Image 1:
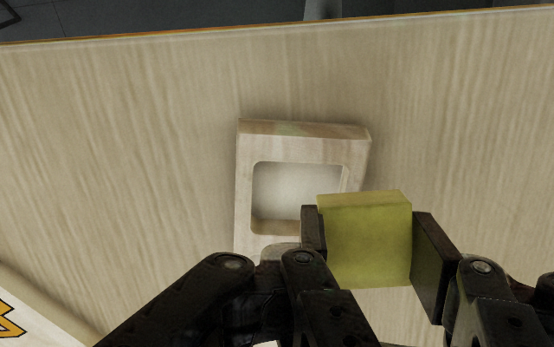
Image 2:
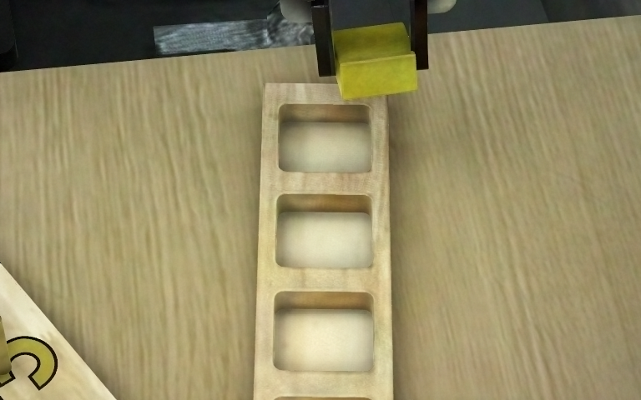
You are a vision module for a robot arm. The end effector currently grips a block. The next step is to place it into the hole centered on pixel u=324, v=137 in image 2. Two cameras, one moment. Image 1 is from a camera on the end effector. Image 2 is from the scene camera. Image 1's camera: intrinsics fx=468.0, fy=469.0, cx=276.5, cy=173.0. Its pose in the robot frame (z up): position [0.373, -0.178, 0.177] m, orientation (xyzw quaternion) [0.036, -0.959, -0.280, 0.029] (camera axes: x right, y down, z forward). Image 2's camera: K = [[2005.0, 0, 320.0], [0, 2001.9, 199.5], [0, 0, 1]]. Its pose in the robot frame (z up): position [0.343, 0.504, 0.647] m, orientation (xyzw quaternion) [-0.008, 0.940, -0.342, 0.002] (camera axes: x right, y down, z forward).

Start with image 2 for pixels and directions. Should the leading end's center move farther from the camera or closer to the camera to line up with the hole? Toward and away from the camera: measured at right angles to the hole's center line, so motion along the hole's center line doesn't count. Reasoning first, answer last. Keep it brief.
Image 2: leading end at (374, 79), hole at (324, 137)
Image 1: leading end at (359, 230), hole at (297, 201)
Let g be the gap along the axis, d the offset away from image 2's camera, and s the offset to the right in image 2
s ≈ 20.4 mm
In image 2 it looks 24.3 mm out along the axis: 0.67 g + 0.75 d - 0.01 s = 24.3
In image 1 it looks 13.3 mm out along the axis: 0.59 g - 0.79 d + 0.17 s = 13.3
Solving: g = 27.5 mm, d = 8.1 mm
Answer: Closer
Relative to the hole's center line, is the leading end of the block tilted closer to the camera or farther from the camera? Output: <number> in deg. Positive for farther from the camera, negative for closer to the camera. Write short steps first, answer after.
If it were straight, the block would be seen about 43° from end-on
It's seen about 61° from end-on
Its back end leans 61 - 43 = 18° farther from the camera, so its leading end points closer to the camera
Answer: -18
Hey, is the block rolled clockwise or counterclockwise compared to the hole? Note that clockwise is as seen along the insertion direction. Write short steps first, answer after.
Across its leading end, its midline runs from (337, 84) to (411, 74)
Matched to the hole, that would run from (337, 81) to (412, 77)
So it's rolled about 9° counterclockwise
Answer: Counterclockwise
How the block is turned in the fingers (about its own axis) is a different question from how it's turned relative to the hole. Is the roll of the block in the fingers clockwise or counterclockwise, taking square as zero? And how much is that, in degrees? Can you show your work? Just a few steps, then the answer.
Across its leading end, its midline runs from (337, 84) to (411, 74)
Square in the fingers, that would run from (337, 81) to (412, 76)
So it's rolled about 7° counterclockwise
Answer: 7 degrees counterclockwise
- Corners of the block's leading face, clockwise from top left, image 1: (315, 193), (400, 187), (401, 265), (319, 270)
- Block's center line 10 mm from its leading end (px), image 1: (363, 240)
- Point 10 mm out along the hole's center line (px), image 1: (299, 216)
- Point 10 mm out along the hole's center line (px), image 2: (324, 121)
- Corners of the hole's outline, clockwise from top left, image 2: (279, 103), (372, 104), (371, 172), (276, 171)
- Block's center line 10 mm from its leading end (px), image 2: (373, 57)
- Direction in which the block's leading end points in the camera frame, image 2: [0.08, 0.85, 0.53]
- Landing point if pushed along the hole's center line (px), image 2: (373, 123)
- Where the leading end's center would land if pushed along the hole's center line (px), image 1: (347, 188)
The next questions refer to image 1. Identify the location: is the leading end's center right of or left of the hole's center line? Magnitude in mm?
21.9 mm right
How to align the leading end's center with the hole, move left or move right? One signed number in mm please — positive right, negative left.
-21.9
